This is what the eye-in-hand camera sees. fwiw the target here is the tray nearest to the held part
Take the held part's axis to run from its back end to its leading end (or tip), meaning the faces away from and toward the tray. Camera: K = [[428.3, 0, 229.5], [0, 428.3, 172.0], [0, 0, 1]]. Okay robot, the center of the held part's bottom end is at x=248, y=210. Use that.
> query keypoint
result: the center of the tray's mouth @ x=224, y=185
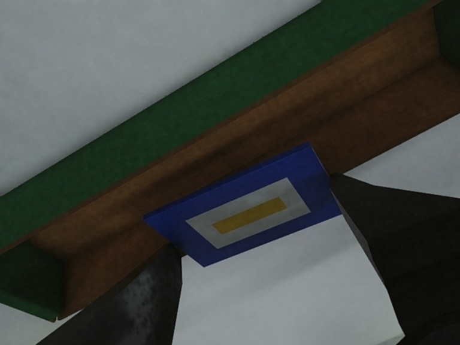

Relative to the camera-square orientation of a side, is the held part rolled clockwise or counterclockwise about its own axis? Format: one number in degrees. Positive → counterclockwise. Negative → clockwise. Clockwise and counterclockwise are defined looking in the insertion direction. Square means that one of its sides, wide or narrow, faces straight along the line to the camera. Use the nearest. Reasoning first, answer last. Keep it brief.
Across its leading end, its midline runs from x=175, y=240 to x=329, y=176
Square to the camera, that would run from x=163, y=225 to x=333, y=195
So it's rolled about 20° counterclockwise
So: 20
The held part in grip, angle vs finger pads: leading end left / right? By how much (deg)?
Can't tell exactly from this view: somewhere between 9° left and 25° right. A closer look or another angle would help.
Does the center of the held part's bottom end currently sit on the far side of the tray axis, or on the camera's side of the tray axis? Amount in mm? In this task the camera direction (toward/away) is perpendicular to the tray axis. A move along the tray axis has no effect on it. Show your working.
Leading end at x=248, y=210, tray at x=224, y=185
Gap along the axis ≈ 7.8 mm
Pushed straight in, it lands at x=243, y=196
Its miss has a component of 15.7 px away from the camera
Scale that way ≈ 1.56 px/mm
Offset = 15.7 / 1.56 = 10.1 mm
So: 10.1 mm to the far side
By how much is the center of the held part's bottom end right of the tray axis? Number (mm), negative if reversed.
5.9
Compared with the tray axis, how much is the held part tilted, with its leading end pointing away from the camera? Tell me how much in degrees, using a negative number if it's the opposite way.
0
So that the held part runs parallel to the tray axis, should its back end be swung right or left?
right
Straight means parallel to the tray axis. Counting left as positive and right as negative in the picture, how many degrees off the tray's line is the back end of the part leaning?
7°
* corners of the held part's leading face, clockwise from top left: x=142, y=214, x=308, y=140, x=346, y=206, x=203, y=262
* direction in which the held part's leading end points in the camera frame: [-0.11, -0.74, 0.67]
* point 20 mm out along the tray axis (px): x=236, y=225
